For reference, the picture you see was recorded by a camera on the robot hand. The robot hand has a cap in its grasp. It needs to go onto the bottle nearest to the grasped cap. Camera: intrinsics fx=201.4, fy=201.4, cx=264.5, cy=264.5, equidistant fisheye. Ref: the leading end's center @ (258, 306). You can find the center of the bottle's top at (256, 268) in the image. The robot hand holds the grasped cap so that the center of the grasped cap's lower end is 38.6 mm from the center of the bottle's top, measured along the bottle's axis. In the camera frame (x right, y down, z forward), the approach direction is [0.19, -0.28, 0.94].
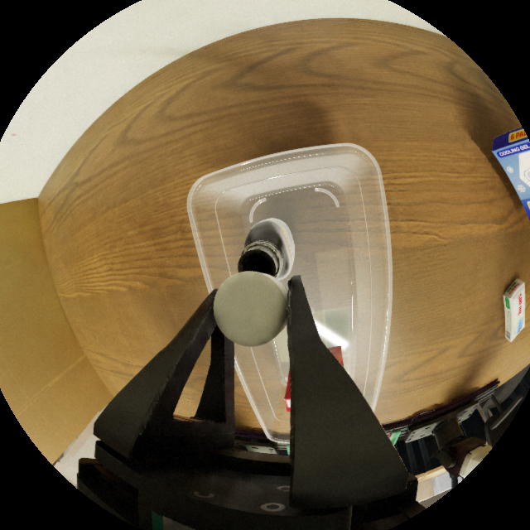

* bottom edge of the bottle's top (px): (256, 287)
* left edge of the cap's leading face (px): (227, 302)
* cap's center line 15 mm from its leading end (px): (247, 309)
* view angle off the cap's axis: 16 degrees
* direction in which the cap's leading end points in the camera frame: [0.23, 0.12, 0.97]
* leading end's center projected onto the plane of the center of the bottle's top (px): (272, 277)
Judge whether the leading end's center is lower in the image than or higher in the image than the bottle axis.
lower
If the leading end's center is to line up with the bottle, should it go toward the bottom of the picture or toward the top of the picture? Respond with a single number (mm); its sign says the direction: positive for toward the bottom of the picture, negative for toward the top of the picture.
-4.8
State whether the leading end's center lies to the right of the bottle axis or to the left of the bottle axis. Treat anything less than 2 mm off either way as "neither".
right
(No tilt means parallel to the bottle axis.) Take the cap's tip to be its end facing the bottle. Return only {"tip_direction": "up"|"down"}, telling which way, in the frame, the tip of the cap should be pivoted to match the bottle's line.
{"tip_direction": "up"}
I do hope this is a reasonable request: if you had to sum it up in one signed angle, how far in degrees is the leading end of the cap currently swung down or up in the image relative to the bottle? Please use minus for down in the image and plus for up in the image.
-23°
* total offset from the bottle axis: 11.2 mm
